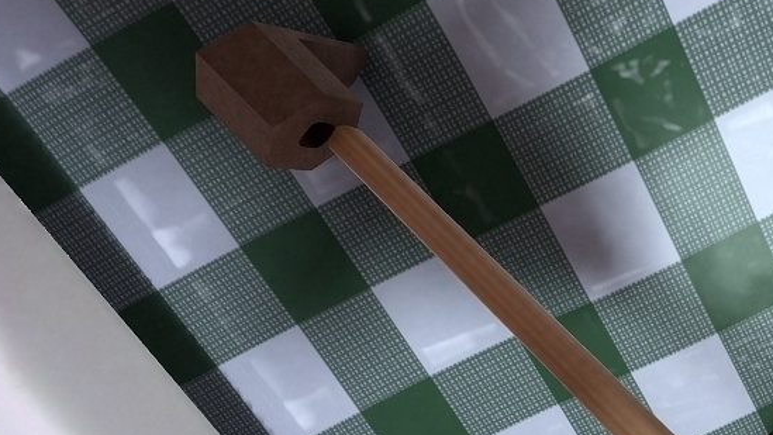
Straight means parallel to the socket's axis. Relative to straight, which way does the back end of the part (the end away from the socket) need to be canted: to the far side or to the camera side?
Far side
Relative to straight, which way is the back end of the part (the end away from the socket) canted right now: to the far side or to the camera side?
Camera side
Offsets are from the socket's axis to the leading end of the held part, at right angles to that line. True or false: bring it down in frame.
True
